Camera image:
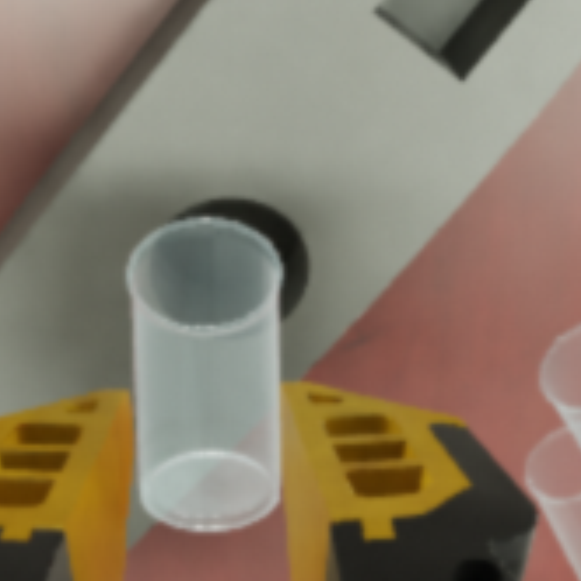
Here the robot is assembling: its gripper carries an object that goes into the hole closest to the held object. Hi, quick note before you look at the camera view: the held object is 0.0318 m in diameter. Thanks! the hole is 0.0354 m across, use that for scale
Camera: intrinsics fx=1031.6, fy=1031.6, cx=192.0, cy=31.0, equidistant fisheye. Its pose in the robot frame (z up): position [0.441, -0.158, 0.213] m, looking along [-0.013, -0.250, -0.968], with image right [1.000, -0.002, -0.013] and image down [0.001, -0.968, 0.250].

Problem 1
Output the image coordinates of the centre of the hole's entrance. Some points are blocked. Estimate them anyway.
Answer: (229, 270)
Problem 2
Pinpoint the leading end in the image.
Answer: (204, 275)
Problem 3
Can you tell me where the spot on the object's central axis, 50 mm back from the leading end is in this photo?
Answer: (209, 470)
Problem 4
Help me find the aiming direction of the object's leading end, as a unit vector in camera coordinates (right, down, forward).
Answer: [-0.01, -0.49, 0.87]
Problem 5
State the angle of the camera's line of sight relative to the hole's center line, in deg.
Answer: 27.8°
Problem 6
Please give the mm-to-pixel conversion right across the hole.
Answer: 4.5
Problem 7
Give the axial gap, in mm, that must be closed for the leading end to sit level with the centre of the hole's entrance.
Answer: 14.4 mm
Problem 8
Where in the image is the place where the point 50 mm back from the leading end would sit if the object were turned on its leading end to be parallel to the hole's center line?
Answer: (203, 417)
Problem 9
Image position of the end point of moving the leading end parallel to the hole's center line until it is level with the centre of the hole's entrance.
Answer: (204, 244)
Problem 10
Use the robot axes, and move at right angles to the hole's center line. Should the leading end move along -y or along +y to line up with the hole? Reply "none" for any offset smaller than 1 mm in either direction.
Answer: -y
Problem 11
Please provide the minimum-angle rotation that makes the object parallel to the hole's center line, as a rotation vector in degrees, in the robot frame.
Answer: [-15, -1, 0]
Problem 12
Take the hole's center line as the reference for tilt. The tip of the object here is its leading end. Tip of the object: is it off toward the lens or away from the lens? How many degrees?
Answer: Toward the lens, 14.6°
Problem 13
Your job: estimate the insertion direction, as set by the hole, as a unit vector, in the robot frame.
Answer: [0.00, 0.00, -1.00]
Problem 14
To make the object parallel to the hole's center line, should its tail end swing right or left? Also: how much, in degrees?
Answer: left, 0.8°
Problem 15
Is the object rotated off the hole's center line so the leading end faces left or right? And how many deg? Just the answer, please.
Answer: left, 0.8°
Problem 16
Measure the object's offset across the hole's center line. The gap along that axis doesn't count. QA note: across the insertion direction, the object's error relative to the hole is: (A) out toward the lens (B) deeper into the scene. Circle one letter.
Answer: A
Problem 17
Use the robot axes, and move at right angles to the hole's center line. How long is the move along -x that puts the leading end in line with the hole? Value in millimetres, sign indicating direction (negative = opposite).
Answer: -5.5
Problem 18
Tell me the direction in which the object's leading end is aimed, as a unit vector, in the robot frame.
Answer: [-0.02, 0.25, -0.97]
